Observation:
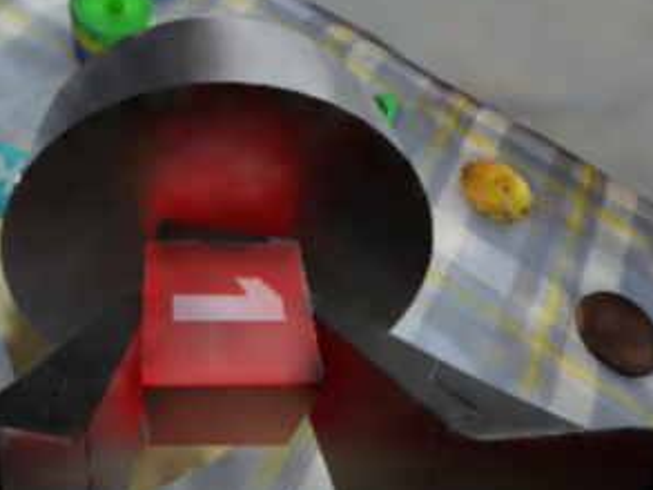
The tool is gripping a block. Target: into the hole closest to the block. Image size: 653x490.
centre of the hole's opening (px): [213, 281]
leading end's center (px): [216, 284]
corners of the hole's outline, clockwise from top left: [159, 217], [302, 241], [257, 335], [135, 317]
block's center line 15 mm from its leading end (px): [220, 348]
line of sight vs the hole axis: 45.4 degrees
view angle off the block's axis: 56.5 degrees
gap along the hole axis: 3.5 mm
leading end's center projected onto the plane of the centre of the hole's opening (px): [215, 273]
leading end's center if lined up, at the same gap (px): [213, 293]
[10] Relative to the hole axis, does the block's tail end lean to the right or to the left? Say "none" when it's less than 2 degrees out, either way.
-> none
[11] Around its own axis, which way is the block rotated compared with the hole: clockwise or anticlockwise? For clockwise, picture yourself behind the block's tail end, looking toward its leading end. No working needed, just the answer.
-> anticlockwise
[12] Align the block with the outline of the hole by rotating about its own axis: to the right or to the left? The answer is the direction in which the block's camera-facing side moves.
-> right
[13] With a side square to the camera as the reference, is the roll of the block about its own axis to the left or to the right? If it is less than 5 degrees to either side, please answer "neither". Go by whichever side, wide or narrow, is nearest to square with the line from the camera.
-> right
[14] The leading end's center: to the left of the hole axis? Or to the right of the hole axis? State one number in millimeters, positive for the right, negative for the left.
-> 0.7
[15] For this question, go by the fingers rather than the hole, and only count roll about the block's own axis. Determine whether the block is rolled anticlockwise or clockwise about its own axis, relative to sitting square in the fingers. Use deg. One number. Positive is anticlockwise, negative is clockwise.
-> 0.0
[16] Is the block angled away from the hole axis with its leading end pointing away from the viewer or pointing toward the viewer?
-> toward
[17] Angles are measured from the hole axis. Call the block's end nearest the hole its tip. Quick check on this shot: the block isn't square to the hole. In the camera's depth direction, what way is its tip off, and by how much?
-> Toward the camera, 10.7°
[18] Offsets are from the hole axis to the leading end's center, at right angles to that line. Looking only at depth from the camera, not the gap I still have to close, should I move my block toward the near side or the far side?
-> Toward the far side.
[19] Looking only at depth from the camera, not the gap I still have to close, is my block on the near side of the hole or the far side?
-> It's on the near side.
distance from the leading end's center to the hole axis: 2.8 mm
